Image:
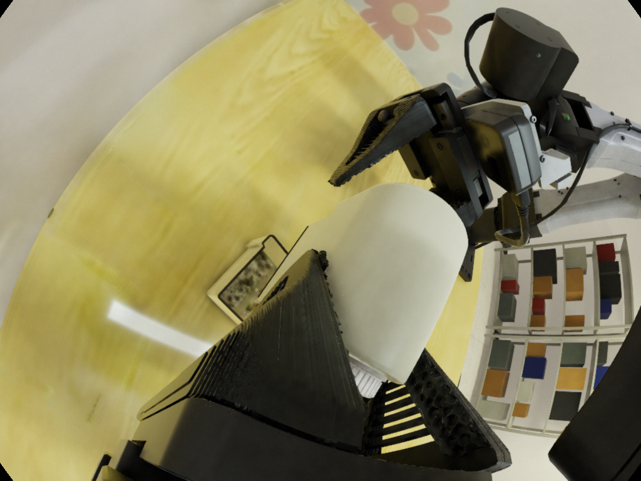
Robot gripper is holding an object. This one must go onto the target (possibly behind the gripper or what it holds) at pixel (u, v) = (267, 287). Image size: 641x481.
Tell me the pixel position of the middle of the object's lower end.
[317, 287]
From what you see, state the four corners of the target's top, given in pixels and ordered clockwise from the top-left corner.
[272, 231], [312, 281], [264, 342], [213, 293]
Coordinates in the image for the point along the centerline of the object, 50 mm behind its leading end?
[371, 291]
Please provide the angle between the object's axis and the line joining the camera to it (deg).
24°
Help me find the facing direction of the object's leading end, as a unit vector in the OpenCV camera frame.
[-0.42, 0.12, 0.90]
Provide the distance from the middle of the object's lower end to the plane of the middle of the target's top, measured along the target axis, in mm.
41.8 mm
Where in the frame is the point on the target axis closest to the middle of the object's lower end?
[304, 291]
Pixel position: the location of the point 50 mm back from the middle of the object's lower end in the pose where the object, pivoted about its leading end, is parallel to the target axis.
[392, 290]
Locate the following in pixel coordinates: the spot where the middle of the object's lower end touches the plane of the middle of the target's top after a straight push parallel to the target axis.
[279, 284]
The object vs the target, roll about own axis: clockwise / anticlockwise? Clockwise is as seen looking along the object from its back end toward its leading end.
anticlockwise
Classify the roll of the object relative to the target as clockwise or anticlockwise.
anticlockwise
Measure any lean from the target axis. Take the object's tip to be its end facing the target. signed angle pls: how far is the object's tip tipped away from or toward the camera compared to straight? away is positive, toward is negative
+13°
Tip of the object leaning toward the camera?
No
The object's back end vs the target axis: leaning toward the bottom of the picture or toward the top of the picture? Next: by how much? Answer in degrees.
down, 1°
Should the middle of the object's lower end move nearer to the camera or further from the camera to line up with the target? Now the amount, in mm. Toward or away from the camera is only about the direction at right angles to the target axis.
nearer, 8.8 mm
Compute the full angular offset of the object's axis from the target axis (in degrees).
13°
